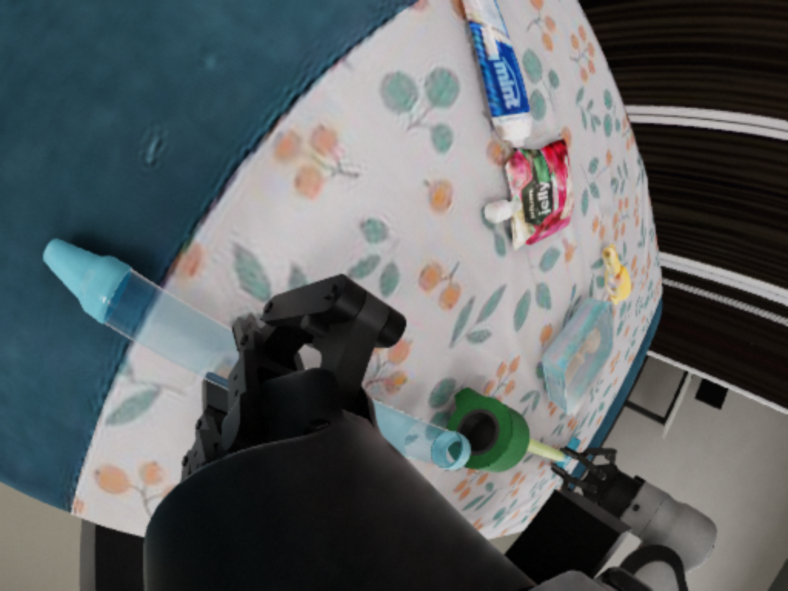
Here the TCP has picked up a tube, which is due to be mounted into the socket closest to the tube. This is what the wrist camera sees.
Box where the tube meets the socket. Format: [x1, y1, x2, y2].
[370, 340, 560, 530]
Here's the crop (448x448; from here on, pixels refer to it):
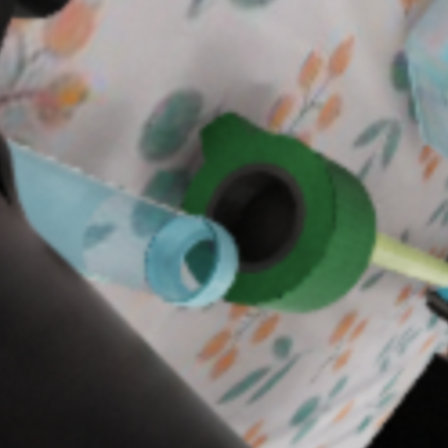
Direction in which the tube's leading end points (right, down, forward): [0.70, 0.49, 0.51]

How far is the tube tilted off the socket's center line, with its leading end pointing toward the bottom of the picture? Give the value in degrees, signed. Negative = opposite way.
+1
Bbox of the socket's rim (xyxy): [212, 171, 296, 263]

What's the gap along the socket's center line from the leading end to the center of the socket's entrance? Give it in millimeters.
Hard to tell from this far: probably 15 to 48 mm. A closer look would settle it.

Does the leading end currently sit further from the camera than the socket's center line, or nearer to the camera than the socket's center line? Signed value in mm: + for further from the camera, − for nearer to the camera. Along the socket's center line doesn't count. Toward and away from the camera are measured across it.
-1

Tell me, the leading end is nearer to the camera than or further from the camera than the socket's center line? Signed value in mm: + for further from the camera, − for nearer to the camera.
-1

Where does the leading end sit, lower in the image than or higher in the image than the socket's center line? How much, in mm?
Lower, 23 mm

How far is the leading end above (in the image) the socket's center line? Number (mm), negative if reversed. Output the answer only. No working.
-23

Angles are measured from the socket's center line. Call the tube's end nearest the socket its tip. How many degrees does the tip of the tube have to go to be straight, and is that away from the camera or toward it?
7°, away from the camera

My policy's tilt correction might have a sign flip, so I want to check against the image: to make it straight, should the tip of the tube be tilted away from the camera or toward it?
The tip should be tilted away from the camera.
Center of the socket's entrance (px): (253, 217)
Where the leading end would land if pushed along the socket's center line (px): (235, 273)
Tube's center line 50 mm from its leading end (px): (110, 234)
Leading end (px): (203, 265)
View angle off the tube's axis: 38°
